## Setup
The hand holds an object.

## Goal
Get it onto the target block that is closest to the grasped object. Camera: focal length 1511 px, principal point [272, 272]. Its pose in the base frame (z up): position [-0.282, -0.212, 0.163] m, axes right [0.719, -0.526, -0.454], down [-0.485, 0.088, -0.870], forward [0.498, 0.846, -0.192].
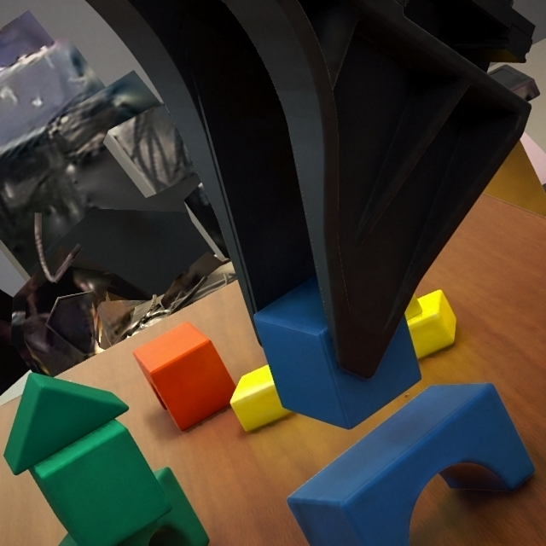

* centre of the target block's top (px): [389, 439]
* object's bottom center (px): [352, 394]
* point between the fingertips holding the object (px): [315, 362]
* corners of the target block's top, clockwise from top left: [282, 498], [430, 383], [494, 380], [342, 503]
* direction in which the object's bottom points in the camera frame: [0.27, 0.88, 0.39]
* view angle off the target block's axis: 71°
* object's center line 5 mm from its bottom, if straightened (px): [343, 378]
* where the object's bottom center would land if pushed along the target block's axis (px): [379, 446]

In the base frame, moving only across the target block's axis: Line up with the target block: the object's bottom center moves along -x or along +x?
+x

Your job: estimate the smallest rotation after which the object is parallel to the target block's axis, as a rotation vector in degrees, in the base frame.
[-15, -2, 0]

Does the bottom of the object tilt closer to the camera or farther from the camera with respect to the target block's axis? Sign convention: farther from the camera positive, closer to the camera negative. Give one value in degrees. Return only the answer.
12

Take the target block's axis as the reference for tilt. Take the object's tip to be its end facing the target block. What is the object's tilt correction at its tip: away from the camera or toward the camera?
The tip needs 12° toward the camera.

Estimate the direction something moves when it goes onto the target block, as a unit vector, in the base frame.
[0.00, 0.00, -1.00]

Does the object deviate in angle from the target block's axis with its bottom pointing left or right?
left

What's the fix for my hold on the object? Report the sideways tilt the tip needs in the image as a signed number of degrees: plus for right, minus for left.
10°

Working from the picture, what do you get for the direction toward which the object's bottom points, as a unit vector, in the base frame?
[-0.04, 0.26, -0.96]

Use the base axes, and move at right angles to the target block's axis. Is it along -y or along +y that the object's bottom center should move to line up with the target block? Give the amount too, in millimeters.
0.1 mm +y

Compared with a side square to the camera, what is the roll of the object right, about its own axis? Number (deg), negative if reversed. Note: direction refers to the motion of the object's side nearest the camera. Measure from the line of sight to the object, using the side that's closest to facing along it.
35

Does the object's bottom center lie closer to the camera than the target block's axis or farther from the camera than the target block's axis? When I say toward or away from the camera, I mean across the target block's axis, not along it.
closer

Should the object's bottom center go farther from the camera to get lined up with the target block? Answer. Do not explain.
yes
